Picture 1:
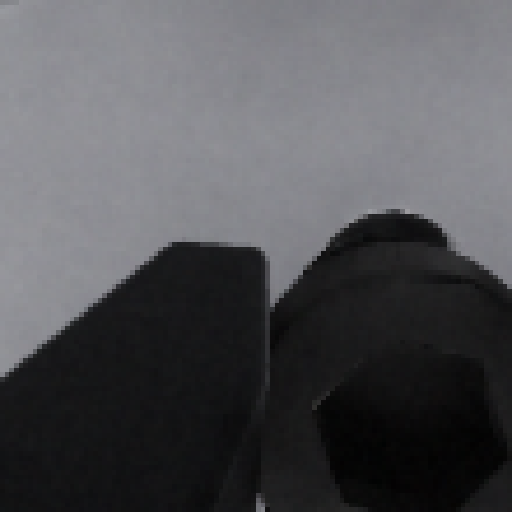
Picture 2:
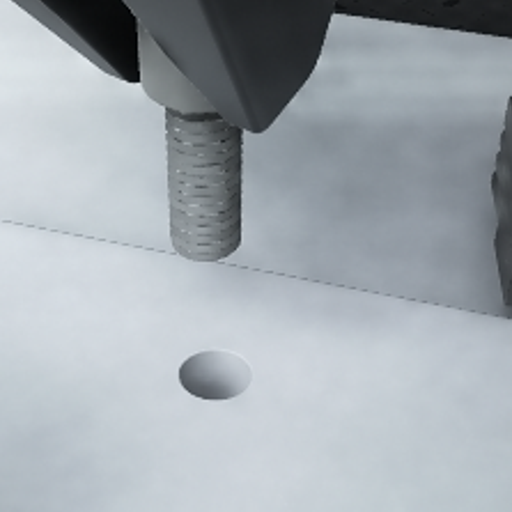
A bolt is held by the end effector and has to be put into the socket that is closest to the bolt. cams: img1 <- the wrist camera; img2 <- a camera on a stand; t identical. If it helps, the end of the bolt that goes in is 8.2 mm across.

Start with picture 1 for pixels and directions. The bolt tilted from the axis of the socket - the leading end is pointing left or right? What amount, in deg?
0°

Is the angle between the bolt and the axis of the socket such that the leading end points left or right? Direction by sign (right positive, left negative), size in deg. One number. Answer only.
0

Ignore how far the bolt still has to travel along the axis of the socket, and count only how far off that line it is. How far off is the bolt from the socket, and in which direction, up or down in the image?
1.2 mm up
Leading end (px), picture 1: [371, 316]
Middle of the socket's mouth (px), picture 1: [392, 290]
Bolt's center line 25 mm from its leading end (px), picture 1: [405, 416]
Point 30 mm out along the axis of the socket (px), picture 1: [436, 374]
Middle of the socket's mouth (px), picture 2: [215, 373]
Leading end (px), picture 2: [205, 239]
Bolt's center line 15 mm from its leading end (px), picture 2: [204, 126]
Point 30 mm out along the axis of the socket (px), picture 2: [218, 170]
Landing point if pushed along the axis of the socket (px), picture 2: [205, 361]
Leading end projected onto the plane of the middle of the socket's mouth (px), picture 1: [351, 270]

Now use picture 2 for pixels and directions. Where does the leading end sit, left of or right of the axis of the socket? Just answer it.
Left

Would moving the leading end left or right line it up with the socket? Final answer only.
Right

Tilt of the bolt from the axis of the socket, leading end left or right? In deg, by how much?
Right, 1°
